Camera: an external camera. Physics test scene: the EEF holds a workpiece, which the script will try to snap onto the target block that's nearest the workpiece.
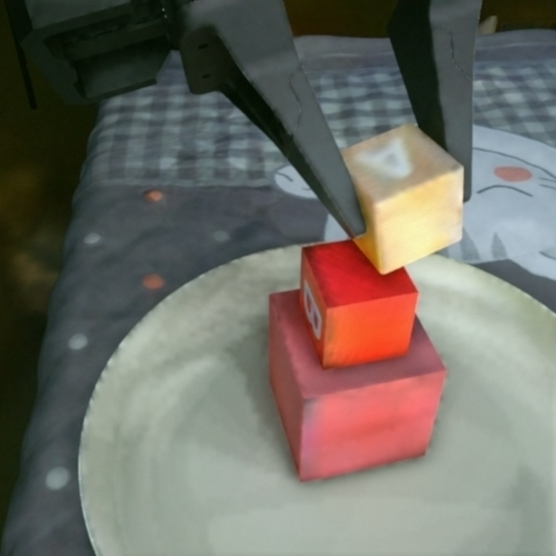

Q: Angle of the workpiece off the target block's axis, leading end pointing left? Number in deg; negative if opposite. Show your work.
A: Leading end at (399, 232)
20 mm back along its center line: (396, 183)
If it were straight, that would be at (406, 181)
The difference has a component of 10.0 px left
At about 3.32 px/mm, that's 10.0 / 3.32 = 3.0 mm
Its top leans asin(3.0 / 20) = 9° that way, so its leading end points right
Final answer: -9
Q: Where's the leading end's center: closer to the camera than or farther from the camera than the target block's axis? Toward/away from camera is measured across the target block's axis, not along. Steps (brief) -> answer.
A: Leading end at (399, 232), target block at (358, 268)
Gap along the axis ≈ 7.3 mm
Pushed straight on, it lands at (396, 249)
Its miss has a component of 23.4 px farther from the camera
Scale that way ≈ 2.0 px/mm
Offset = 23.4 / 2.0 = 11.7 mm
Final answer: farther
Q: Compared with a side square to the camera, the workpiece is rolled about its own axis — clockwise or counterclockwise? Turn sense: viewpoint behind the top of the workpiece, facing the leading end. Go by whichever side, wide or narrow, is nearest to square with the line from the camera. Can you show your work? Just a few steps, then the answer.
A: Across its leading end, its midline runs from (359, 249) to (438, 215)
Square to the camera, that would run from (354, 235) to (445, 229)
So it's rolled about 28° counterclockwise
Final answer: counterclockwise
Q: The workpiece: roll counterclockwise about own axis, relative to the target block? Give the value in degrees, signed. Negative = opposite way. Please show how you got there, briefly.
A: Across its leading end, its midline runs from (359, 249) to (438, 215)
Matched to the target block, that would run from (356, 245) to (441, 219)
So it's rolled about 9° counterclockwise
Final answer: 9
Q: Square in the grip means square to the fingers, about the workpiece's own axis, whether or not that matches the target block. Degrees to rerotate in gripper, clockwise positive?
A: +8°
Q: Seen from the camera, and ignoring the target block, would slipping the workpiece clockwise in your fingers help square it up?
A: Yes
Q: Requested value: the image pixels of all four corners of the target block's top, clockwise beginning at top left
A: (300, 246), (385, 232), (419, 292), (326, 309)
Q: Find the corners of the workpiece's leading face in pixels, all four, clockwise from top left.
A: (338, 224), (414, 192), (463, 240), (382, 277)
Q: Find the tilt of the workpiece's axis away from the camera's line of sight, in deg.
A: 48°
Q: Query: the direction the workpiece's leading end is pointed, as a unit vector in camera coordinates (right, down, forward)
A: [0.17, 0.69, 0.70]
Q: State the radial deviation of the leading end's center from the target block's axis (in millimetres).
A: 16.5 mm
